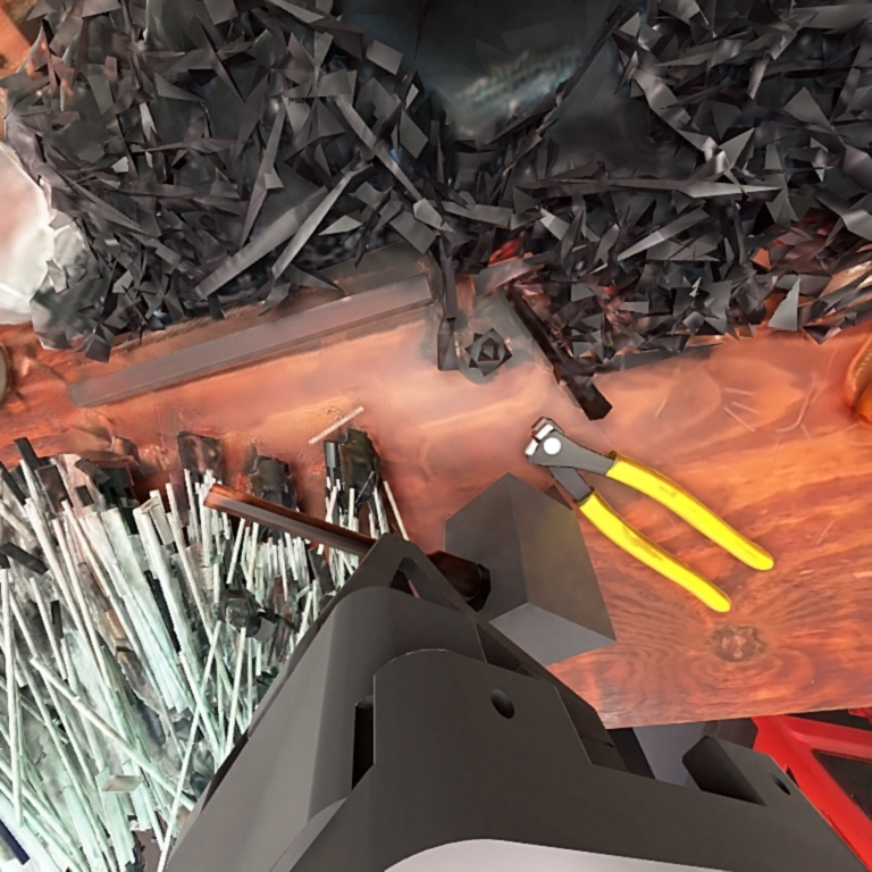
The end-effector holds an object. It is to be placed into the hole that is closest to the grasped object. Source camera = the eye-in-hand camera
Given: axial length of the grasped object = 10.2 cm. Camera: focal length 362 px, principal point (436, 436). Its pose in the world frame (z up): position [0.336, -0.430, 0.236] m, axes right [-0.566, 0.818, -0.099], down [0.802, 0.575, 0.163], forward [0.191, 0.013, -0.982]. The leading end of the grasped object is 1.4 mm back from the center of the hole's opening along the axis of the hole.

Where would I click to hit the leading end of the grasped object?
(472, 583)
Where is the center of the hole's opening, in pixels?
(474, 588)
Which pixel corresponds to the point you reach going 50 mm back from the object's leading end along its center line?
(361, 545)
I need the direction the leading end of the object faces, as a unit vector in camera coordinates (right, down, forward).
[0.84, 0.42, 0.35]
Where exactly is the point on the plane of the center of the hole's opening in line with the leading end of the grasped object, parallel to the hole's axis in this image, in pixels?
(475, 584)
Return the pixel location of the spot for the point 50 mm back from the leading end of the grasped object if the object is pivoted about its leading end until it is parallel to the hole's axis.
(366, 537)
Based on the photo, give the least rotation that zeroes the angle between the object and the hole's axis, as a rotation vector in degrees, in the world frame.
[0, -2, -4]
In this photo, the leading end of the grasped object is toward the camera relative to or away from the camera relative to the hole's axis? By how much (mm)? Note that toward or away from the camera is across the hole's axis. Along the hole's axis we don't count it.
Away, 0.5 mm
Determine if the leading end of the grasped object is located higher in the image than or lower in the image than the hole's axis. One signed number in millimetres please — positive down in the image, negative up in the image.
-1.8
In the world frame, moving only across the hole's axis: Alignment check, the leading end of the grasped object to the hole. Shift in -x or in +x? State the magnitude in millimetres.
+x, 1.3 mm
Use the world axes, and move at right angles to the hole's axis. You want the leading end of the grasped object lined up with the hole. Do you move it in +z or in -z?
+z
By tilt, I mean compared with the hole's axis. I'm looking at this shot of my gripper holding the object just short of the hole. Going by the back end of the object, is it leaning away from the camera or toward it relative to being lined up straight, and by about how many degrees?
Away from the camera, 2°
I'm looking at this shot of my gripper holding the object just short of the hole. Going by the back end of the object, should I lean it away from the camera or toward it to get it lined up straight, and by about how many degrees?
Toward the camera, 2°
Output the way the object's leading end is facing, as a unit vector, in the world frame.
[-0.07, 0.93, -0.36]
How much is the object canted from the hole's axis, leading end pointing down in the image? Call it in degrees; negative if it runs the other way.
-4
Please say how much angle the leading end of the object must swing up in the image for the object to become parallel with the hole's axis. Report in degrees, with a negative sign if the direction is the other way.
-4
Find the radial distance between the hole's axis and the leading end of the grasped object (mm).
1.9 mm
